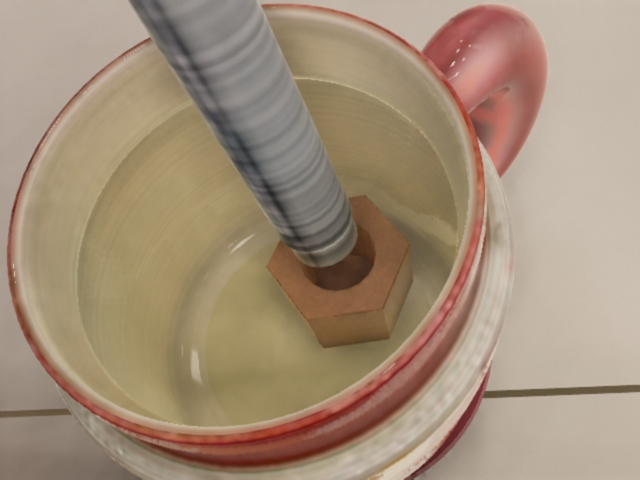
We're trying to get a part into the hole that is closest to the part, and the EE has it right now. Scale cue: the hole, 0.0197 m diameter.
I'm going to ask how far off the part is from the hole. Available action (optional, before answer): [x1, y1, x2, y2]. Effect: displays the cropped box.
[140, 30, 470, 360]
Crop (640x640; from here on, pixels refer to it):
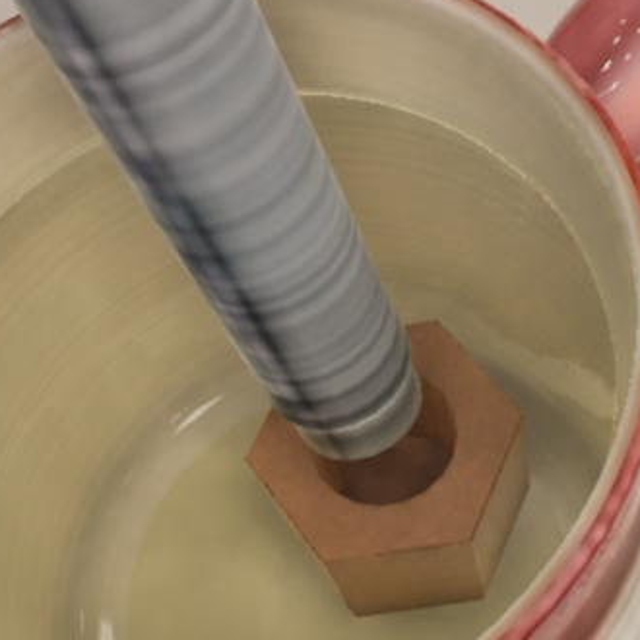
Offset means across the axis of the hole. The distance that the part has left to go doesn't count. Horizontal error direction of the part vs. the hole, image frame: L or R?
L
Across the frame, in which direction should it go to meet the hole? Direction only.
right
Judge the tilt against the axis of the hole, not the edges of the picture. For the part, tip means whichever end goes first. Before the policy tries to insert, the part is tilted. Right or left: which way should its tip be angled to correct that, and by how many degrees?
Left, 5 degrees
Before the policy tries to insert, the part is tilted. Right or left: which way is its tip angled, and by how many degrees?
Right, 5 degrees
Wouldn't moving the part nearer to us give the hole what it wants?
No
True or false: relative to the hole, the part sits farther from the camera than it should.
False
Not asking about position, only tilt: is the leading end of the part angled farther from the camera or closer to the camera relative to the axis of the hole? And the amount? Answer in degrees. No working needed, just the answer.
closer, 12°
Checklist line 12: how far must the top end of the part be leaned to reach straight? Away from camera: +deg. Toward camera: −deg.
-12°
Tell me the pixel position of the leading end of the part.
(363, 413)
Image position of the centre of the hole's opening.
(382, 435)
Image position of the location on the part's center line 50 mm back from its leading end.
(194, 103)
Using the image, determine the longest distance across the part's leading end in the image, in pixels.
124 px
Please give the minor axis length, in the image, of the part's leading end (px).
95 px
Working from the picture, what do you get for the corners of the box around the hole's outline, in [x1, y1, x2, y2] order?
[308, 368, 457, 506]
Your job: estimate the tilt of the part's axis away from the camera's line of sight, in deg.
39°
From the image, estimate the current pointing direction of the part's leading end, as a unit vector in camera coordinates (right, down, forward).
[0.31, 0.56, 0.77]
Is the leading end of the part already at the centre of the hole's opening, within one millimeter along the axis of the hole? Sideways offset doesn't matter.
no
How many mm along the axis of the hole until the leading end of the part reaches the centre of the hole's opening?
11 mm
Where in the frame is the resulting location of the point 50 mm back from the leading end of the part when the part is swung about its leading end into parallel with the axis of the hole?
(271, 163)
